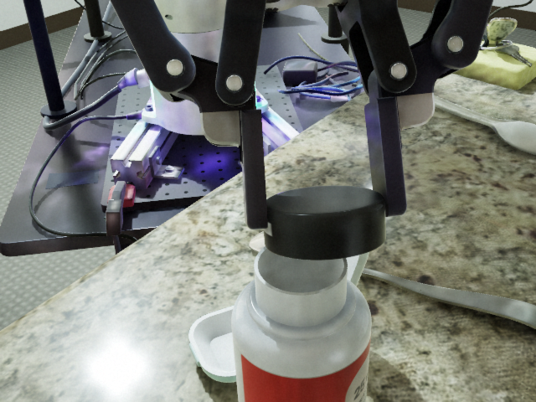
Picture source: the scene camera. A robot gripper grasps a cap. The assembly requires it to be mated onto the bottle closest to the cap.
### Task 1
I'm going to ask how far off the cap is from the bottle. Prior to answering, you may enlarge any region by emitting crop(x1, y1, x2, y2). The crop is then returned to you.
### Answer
crop(250, 170, 470, 390)
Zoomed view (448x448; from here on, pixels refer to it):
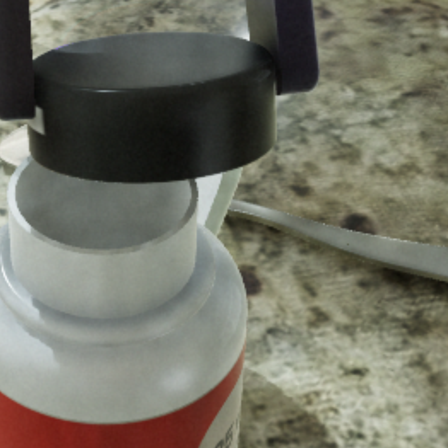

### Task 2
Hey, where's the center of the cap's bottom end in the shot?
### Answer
(152, 143)

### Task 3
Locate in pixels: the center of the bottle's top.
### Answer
(102, 190)

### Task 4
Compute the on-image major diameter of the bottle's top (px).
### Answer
189 px

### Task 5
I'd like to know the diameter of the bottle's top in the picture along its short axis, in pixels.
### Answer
119 px

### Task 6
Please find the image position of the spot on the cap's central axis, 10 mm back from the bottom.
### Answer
(148, 83)

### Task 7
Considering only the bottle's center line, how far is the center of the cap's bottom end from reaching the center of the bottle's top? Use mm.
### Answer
9 mm

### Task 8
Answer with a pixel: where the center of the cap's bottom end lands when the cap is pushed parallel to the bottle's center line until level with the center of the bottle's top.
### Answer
(151, 187)

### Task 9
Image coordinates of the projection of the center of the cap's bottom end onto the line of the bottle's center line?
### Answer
(101, 146)

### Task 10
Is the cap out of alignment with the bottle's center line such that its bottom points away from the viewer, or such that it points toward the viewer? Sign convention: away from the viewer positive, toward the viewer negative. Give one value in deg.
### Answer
-19

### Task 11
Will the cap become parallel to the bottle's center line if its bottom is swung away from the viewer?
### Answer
Yes

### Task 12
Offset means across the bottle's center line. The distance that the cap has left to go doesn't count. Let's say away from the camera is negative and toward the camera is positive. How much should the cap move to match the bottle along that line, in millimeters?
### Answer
+1 mm

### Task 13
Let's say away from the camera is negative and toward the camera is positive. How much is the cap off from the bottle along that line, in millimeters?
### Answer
-1 mm

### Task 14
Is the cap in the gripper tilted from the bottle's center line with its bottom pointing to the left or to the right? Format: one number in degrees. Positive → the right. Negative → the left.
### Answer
+4
